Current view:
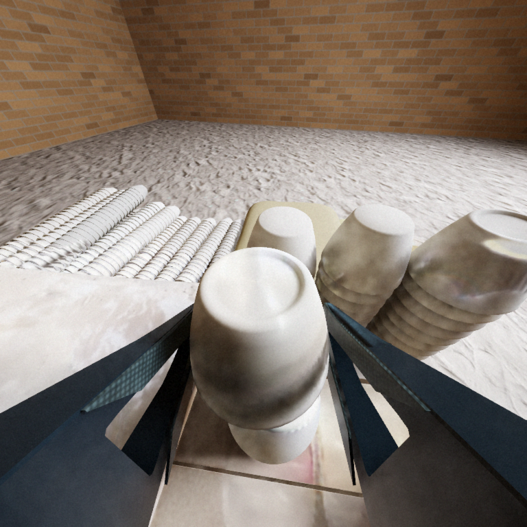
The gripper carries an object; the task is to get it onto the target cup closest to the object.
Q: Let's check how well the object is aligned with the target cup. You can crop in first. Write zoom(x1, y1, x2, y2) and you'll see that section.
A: zoom(130, 180, 420, 470)
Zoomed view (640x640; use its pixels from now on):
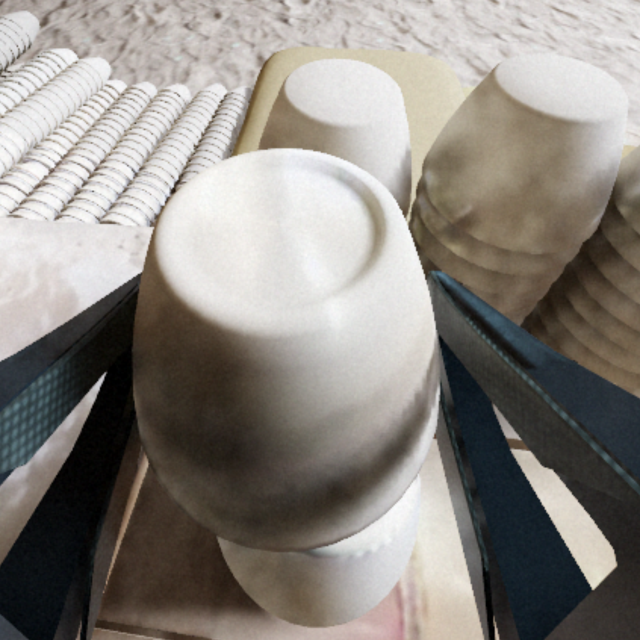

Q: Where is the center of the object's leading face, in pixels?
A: (287, 359)

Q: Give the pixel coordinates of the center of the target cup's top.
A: (322, 445)

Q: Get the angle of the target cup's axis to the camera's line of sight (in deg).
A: 11

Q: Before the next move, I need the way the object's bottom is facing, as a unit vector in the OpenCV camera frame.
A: [0.02, 0.76, 0.64]

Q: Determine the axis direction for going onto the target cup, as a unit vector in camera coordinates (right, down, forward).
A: [0.00, 0.69, 0.72]

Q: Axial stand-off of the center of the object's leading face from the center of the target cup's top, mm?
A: Hard to tell when looking along the axis: probably 19 to 33 mm. A look from the side would settle it.

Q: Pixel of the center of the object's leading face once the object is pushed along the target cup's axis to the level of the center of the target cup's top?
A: (288, 391)

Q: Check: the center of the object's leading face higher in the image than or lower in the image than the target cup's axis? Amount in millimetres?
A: 13 mm higher

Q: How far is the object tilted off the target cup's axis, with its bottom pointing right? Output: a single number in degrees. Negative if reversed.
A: 1

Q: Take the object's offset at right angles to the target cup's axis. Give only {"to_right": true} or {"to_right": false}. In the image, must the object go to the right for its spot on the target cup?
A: {"to_right": true}

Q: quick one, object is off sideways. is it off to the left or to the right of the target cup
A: to the left

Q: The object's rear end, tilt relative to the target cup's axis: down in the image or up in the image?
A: Up

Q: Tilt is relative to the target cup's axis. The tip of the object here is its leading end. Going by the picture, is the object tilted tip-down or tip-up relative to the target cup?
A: tip-down
